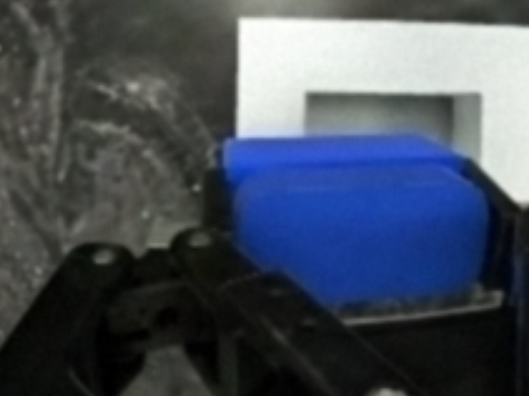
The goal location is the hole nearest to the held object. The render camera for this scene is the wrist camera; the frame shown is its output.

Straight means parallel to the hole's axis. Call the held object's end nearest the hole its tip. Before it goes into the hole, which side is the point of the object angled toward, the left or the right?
It's angled toward the left.
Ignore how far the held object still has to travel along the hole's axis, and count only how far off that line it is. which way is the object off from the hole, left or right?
left
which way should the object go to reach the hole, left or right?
right
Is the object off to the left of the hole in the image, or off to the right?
It's off to the left.
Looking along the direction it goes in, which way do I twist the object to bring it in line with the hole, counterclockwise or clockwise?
Twist it 2° clockwise.
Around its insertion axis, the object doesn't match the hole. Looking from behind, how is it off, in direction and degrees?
Counter-clockwise by 2°
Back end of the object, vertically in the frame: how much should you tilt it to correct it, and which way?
7°, up
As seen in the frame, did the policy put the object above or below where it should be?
Below
